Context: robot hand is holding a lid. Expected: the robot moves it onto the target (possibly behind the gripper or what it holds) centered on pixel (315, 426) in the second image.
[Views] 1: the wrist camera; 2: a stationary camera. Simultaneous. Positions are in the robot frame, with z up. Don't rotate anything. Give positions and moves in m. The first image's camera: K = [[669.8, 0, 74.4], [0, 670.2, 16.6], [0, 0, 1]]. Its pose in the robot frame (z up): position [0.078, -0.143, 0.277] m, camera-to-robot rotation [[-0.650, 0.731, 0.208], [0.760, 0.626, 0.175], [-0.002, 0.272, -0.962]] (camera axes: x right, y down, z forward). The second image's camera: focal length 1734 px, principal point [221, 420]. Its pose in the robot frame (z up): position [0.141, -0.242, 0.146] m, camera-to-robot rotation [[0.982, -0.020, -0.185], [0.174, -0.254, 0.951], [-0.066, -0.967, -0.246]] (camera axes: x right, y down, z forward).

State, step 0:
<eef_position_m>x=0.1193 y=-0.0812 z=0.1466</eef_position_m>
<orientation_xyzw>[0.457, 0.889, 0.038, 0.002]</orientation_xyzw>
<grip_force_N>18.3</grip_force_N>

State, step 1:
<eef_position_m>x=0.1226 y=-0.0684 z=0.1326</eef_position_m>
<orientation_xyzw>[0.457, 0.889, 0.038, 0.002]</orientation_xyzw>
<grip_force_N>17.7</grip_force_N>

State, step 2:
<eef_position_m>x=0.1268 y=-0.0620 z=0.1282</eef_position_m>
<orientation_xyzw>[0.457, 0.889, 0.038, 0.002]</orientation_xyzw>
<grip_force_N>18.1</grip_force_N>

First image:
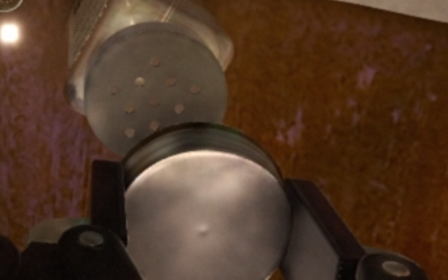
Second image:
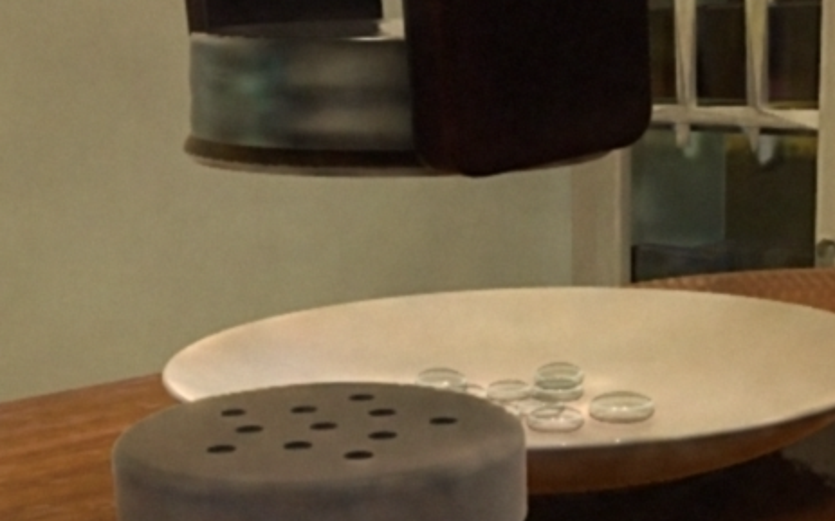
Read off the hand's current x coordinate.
0.1268 m
